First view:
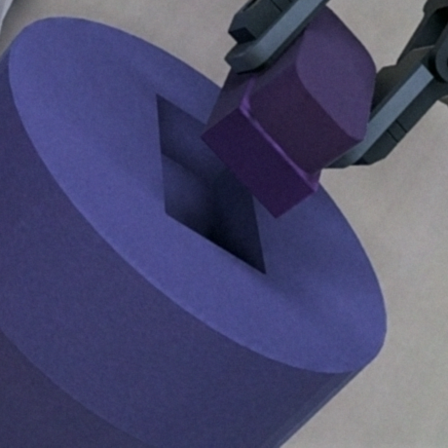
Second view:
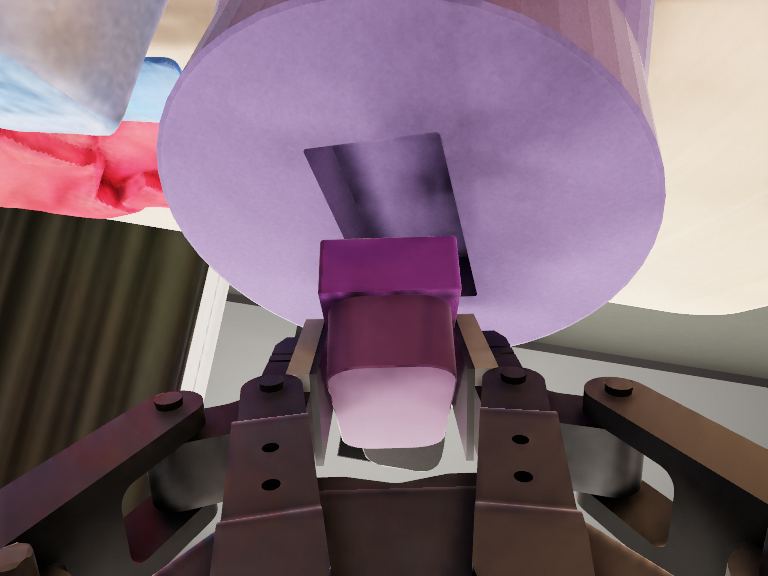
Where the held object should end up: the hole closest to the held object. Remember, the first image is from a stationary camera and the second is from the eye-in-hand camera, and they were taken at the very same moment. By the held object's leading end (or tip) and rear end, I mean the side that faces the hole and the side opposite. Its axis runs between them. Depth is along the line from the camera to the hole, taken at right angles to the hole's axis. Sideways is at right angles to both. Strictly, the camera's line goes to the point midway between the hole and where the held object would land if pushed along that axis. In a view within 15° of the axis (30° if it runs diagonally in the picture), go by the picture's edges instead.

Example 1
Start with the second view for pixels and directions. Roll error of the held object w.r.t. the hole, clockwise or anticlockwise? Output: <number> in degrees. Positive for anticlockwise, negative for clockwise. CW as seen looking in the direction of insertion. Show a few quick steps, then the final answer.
Across its leading end, its midline runs from [332, 304] to [446, 301]
Matched to the hole, that would run from [335, 311] to [445, 294]
So it's rolled about 14° clockwise
Final answer: -14

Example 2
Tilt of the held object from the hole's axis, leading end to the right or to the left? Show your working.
Leading end at [389, 302]
30 mm back along its center line: [392, 407]
If it were straight, that would be at [373, 401]
The difference has a component of 20.2 px to the right
At about 4.02 px/mm, that's 20.2 / 4.02 = 5.0 mm
Its rear end leans asin(5.0 / 30) = 10° that way, so its leading end points to the left
Final answer: left

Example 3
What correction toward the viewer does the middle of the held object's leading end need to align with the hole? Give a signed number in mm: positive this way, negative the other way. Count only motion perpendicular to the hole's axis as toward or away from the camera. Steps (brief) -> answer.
The second view: leading end at [389, 302], hole at [399, 230]
The first view: leading end at [255, 129], hole at [207, 178]
Let g be the gap along the axis, d the offset away from the second view's camera, and s the offset to the right in the second view
s ≈ 0.3 mm
In the second view it looks 20.0 mm out along the axis: 0.75 g + 0.66 d = 20.0
In the first view it looks 20.0 mm out along the axis: 0.92 g - 0.39 d + 0.03 s = 20.0
Solving: g = 23.3 mm, d = 3.8 mm
Final answer: 3.8

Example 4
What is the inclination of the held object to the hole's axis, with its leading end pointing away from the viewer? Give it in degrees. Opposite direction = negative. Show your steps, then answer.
Leading end at [389, 302]
30 mm back along its center line: [392, 407]
If it were straight, that would be at [373, 401]
The difference has a component of 4.2 px away from the viewer
At about 1.73 px/mm, that's 4.2 / 1.73 = 2.4 mm
Its rear end leans asin(2.4 / 30) = 5° that way, so its leading end points toward the viewer
Final answer: -5
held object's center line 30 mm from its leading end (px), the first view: [333, 70]
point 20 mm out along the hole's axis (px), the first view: [249, 132]
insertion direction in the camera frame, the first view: [-0.61, 0.71, 0.36]
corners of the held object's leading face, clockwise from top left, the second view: [319, 238], [456, 234], [439, 349], [340, 352]
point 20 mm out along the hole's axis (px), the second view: [391, 284]
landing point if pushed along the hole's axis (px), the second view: [399, 239]
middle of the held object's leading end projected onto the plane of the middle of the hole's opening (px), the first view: [206, 183]

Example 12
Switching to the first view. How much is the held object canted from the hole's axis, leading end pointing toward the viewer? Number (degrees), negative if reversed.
-4

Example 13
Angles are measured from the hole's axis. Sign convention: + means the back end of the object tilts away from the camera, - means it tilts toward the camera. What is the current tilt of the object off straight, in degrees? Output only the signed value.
-4

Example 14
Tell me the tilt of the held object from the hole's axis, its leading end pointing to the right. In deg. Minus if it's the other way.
-10
